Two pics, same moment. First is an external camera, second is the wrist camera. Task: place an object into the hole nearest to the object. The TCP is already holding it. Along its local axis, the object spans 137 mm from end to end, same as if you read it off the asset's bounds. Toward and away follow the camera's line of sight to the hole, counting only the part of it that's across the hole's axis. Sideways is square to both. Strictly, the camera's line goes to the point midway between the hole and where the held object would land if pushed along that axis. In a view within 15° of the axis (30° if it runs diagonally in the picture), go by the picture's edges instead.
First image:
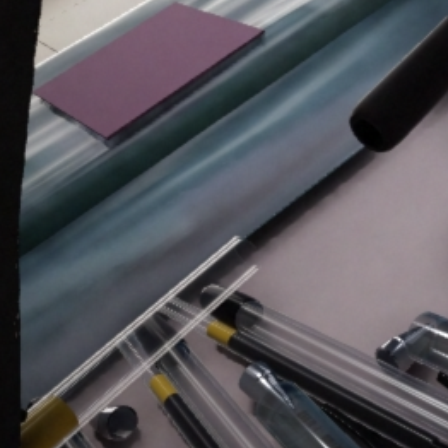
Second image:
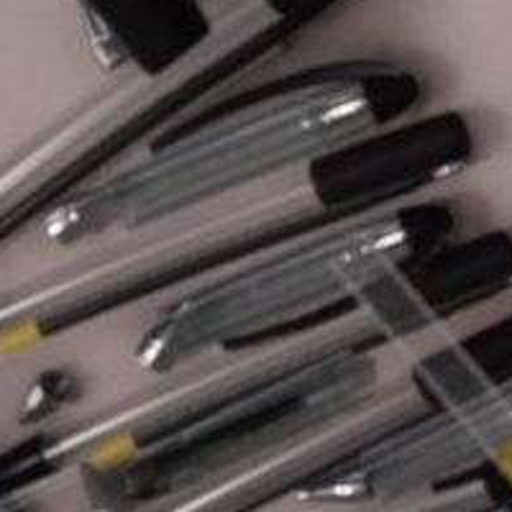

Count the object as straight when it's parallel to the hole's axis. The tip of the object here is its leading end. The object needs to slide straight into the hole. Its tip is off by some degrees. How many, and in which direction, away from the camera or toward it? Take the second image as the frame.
12 degrees, away from the camera.
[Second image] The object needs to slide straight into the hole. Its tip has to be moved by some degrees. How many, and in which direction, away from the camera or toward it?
12 degrees, toward the camera.
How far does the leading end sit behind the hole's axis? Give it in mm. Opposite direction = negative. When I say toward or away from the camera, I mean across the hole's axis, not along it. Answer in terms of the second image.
-3.2
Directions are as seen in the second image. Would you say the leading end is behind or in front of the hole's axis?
In front
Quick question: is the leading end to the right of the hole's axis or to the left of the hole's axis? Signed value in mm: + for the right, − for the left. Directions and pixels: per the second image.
0.3
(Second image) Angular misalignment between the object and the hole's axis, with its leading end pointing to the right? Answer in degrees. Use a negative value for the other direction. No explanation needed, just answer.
0
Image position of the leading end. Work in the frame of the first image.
(247, 252)
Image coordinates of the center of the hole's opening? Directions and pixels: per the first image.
(368, 133)
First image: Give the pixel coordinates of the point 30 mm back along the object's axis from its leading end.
(71, 404)
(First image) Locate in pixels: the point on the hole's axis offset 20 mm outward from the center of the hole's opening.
(290, 220)
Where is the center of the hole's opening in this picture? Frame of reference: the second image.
(182, 53)
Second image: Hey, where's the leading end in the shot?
(347, 248)
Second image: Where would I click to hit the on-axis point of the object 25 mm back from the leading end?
(483, 411)
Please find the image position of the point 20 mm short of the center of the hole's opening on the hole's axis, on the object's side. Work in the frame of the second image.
(292, 187)
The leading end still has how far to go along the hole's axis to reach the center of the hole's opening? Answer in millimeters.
28.9 mm
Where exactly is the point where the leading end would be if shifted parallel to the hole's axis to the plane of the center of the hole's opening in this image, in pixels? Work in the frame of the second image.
(185, 53)
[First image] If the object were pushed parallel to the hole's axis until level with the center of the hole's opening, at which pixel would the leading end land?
(367, 120)
